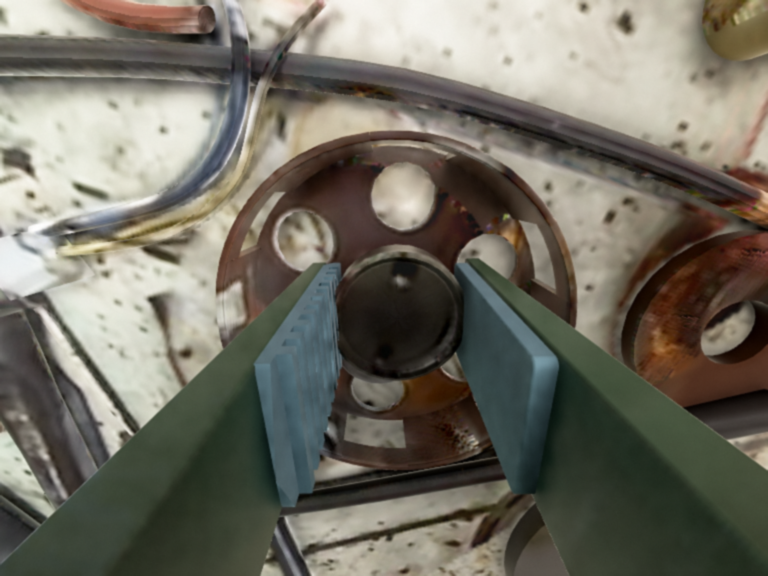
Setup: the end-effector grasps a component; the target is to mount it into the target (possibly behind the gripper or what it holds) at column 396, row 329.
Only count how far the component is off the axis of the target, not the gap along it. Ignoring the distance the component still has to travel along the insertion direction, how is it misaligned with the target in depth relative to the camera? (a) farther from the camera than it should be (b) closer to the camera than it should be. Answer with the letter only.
b
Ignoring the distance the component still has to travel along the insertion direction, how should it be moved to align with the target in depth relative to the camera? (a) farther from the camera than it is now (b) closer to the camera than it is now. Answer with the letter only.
a
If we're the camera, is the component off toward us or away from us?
toward us
